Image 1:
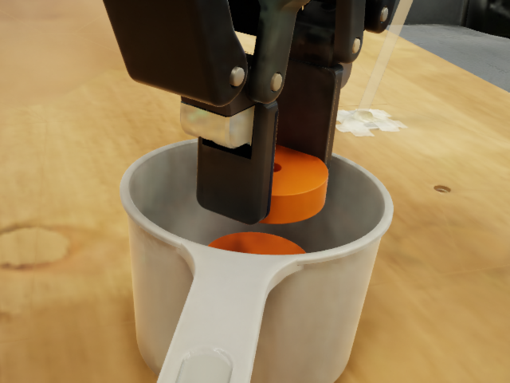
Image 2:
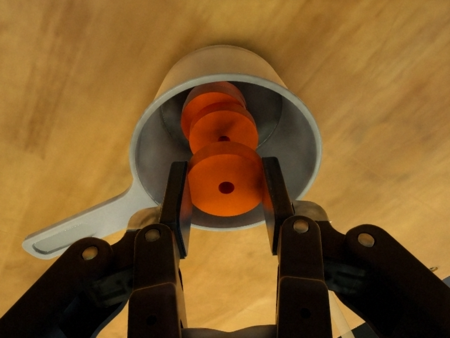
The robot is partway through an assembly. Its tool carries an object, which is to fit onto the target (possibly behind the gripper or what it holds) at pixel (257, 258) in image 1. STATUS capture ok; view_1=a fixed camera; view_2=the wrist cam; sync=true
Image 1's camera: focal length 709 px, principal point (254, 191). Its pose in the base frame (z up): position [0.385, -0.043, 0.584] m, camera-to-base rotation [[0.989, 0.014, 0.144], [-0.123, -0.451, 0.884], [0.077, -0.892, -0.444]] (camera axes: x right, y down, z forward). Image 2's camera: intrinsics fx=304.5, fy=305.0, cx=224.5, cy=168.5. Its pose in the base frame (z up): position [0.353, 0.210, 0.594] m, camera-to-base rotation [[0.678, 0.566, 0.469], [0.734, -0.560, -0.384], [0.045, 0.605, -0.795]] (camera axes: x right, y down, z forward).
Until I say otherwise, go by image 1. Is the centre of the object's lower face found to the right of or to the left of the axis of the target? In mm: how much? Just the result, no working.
right, 2 mm

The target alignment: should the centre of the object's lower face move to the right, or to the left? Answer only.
left

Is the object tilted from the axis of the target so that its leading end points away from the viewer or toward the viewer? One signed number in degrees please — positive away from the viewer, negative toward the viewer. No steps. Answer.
+2
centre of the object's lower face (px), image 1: (267, 195)
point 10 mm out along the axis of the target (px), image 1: (259, 232)
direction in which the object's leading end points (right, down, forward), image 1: [-0.07, 0.88, 0.47]
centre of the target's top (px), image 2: (223, 141)
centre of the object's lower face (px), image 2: (225, 173)
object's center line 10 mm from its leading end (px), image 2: (226, 187)
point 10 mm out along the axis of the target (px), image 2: (224, 152)
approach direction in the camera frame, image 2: [-0.04, -0.60, 0.80]
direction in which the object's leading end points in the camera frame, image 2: [-0.01, -0.61, 0.79]
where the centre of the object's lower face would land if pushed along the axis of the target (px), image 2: (223, 145)
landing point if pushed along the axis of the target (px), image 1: (261, 261)

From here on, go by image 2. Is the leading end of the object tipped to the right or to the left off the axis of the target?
right

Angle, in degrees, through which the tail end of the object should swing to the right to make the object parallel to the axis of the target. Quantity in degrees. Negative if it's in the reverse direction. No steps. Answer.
+2
